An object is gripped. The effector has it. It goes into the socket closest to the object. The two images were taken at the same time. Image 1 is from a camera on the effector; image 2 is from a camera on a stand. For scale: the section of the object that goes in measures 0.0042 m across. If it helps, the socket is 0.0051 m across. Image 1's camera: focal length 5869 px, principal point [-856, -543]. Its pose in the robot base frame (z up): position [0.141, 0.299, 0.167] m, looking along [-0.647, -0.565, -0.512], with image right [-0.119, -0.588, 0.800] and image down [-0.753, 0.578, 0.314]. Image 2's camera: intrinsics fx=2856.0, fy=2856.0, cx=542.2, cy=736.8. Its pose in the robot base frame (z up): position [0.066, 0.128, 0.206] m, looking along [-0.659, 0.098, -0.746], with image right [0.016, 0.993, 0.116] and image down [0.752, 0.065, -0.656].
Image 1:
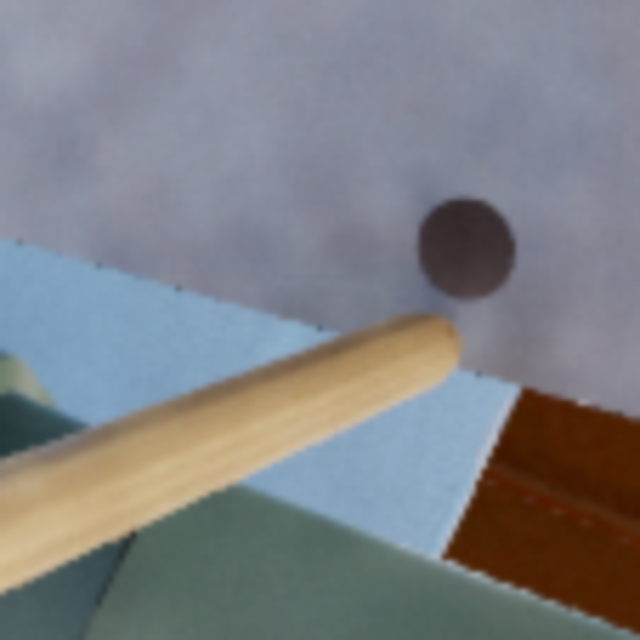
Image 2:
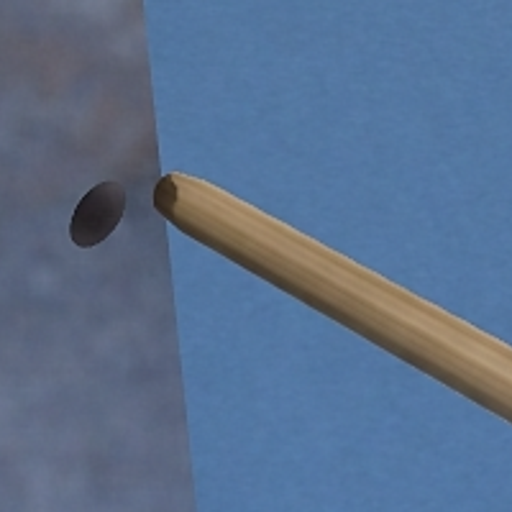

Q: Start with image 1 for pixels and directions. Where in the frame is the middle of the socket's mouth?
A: [465, 249]
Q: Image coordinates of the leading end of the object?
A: [436, 342]
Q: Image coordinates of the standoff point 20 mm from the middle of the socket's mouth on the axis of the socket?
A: [330, 262]
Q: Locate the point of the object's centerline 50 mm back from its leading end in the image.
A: [71, 495]
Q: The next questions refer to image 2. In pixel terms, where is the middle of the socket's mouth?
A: [98, 214]
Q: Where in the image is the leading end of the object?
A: [162, 188]
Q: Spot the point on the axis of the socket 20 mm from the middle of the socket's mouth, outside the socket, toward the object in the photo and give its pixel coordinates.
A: [308, 363]
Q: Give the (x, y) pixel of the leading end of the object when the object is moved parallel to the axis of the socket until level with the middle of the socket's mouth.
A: [149, 179]
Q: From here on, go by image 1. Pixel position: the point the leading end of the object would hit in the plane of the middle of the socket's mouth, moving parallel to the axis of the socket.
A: [444, 341]
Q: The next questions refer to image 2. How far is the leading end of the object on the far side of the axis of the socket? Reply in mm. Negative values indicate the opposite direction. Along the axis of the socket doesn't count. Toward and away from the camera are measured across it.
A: 2.7
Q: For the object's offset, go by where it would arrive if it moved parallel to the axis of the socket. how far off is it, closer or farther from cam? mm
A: farther, 2.7 mm
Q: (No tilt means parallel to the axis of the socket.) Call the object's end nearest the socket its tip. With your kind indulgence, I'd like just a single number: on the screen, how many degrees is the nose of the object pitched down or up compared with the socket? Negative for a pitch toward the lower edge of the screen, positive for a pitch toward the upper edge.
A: -5°
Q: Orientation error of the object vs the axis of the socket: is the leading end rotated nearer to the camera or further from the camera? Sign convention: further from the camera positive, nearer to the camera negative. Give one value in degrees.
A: -1
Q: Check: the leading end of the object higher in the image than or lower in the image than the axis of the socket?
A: Higher
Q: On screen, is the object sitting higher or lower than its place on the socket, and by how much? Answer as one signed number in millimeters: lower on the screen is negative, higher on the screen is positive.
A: +3.9 mm
